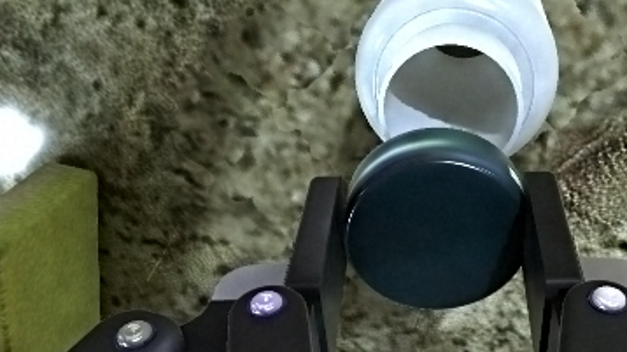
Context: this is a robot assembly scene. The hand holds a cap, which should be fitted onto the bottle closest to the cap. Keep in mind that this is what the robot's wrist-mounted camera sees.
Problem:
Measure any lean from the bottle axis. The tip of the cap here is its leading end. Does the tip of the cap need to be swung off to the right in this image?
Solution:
Yes.

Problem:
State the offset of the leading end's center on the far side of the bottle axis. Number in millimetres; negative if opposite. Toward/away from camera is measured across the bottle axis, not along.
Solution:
21

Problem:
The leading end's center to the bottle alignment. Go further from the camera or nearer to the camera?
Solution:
nearer

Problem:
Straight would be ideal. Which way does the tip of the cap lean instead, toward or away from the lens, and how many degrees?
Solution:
Toward the lens, 4°

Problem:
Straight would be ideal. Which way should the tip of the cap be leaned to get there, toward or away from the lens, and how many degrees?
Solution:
Away from the lens, 4°
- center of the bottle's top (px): [450, 111]
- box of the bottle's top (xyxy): [378, 38, 524, 177]
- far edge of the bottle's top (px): [440, 177]
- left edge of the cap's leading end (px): [346, 199]
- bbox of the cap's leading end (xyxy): [346, 126, 524, 276]
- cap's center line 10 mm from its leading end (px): [436, 232]
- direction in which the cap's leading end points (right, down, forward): [-0.01, -0.56, 0.83]
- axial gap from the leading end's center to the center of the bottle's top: 5 mm
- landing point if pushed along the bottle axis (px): [436, 196]
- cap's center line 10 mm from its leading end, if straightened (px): [431, 229]
